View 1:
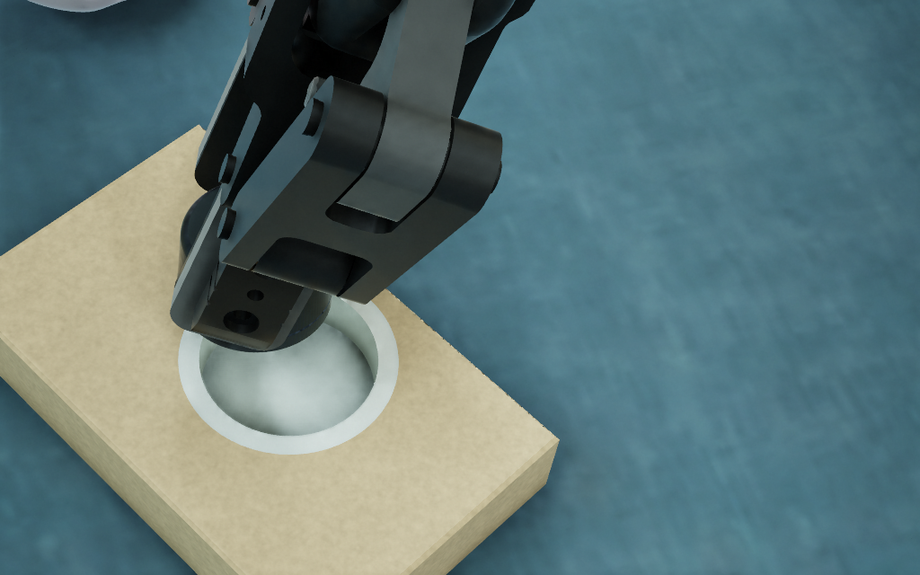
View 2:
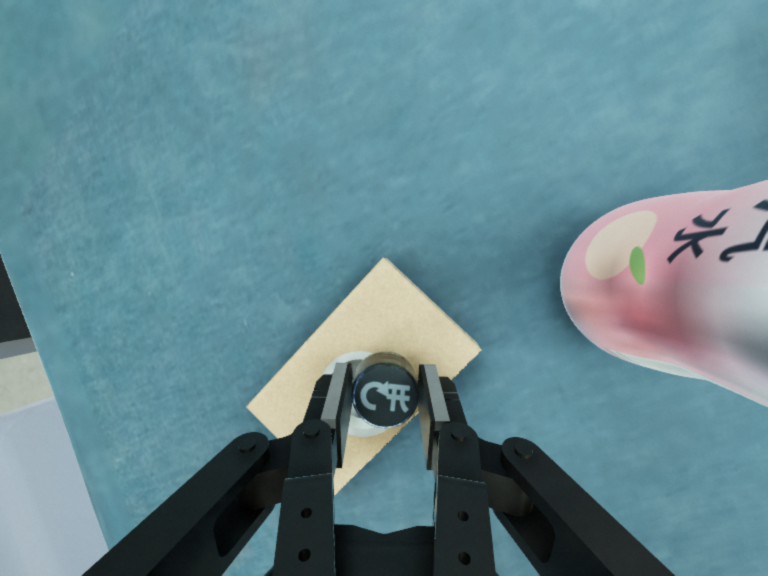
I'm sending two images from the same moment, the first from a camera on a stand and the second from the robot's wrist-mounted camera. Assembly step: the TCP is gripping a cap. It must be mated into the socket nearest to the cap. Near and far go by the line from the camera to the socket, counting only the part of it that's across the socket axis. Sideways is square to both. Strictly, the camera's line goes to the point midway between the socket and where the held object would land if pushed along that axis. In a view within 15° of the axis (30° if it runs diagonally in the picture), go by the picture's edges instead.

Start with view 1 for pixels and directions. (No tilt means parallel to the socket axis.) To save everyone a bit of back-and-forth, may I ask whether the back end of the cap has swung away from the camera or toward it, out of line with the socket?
Away
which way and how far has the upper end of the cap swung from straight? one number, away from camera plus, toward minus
+6.2°
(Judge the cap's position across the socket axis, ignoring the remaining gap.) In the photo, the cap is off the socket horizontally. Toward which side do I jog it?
The right side
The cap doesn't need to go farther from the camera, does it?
No, it doesn't.
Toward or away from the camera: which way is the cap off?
Away from the camera
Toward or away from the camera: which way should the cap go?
Toward the camera
